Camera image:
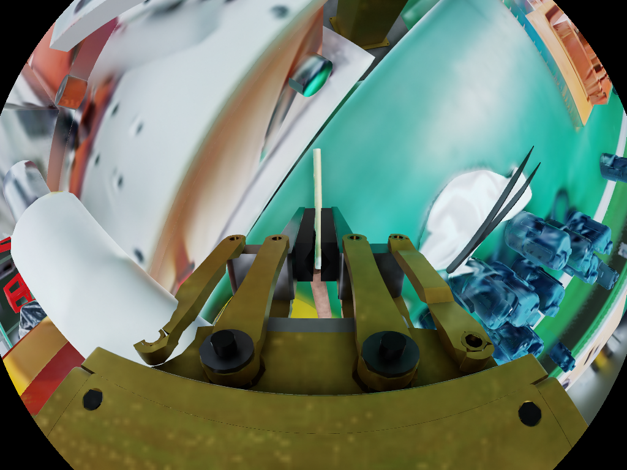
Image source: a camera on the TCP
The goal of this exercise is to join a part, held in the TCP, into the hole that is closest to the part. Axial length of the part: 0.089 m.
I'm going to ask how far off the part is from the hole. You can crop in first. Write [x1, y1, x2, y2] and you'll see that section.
[270, 210, 370, 310]
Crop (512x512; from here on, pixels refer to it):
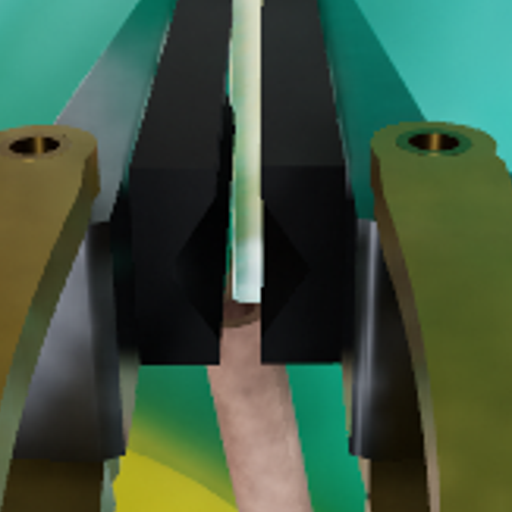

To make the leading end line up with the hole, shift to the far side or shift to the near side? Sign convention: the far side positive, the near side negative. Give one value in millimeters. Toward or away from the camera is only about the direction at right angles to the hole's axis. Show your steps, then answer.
Leading end at [251, 296], hole at [234, 309]
Gap along the axis ≈ 0.7 mm
Pushed straight in, it lands at [252, 300]
Its miss has a component of 5.0 px to the far side
Scale that way ≈ 3.05 px/mm
Offset = 5.0 / 3.05 = 1.6 mm
Final answer: -1.6

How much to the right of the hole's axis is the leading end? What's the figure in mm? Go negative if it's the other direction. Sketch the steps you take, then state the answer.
Leading end at [251, 296], hole at [234, 309]
Gap along the axis ≈ 0.7 mm
Pushed straight in, it lands at [252, 300]
Its miss has a component of 18.9 px right
Scale that way ≈ 6.73 px/mm
Offset = 18.9 / 6.73 = 2.8 mm
Final answer: 2.8

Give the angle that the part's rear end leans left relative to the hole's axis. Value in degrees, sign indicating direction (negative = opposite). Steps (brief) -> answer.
Leading end at [251, 296]
30 mm back along its center line: [248, 99]
If it were straight, that would be at [215, 109]
The difference has a component of 34.6 px right
At about 7.07 px/mm, that's 34.6 / 7.07 = 4.9 mm
Its rear end leans asin(4.9 / 30) = 9° that way, so its leading end points left
Final answer: -9

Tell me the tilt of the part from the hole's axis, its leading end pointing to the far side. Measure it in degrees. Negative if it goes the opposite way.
-6

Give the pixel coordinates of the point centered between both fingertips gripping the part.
[248, 62]

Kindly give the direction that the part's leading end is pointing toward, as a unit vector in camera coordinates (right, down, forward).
[0.02, 0.98, 0.21]

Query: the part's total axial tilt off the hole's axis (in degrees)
11°
